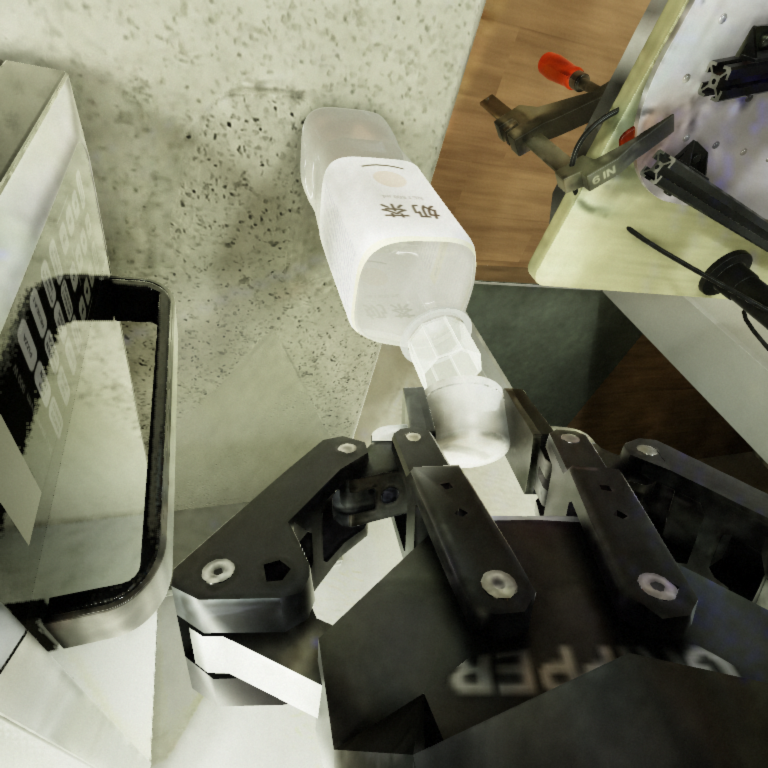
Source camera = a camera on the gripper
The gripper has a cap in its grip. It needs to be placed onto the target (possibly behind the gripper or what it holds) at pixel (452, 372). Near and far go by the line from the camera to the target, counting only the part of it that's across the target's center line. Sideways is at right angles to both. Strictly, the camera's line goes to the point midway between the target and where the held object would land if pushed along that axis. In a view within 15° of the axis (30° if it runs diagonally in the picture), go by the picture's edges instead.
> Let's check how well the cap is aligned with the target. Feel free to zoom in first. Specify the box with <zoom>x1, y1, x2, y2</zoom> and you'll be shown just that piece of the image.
<zoom>310, 280, 510, 480</zoom>
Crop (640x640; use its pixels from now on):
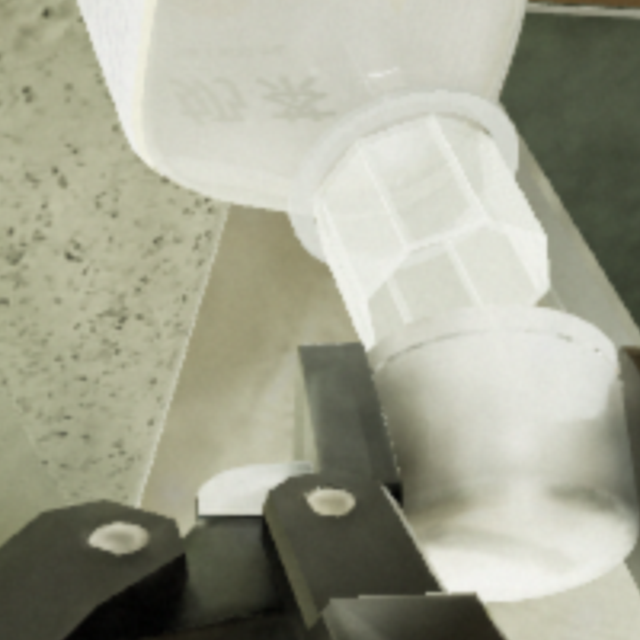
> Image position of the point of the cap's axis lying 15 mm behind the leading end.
(494, 491)
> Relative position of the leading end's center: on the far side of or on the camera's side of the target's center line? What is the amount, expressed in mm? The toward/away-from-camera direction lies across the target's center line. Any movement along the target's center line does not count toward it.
2.4 mm to the camera's side
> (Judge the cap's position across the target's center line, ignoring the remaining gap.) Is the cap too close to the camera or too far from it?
Too close
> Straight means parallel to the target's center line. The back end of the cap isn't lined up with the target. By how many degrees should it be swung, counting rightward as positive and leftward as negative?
+18°
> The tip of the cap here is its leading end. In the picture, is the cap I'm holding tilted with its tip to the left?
No
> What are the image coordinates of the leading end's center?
(483, 374)
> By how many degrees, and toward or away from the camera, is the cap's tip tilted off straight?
3 degrees, toward the camera.
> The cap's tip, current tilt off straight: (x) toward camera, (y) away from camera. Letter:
x
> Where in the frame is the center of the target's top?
(455, 295)
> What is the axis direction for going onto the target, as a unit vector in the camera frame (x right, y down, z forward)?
[-0.26, -0.73, 0.63]
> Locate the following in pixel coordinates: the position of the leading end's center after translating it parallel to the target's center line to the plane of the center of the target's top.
(441, 289)
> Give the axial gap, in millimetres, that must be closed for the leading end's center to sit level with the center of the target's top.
13.9 mm
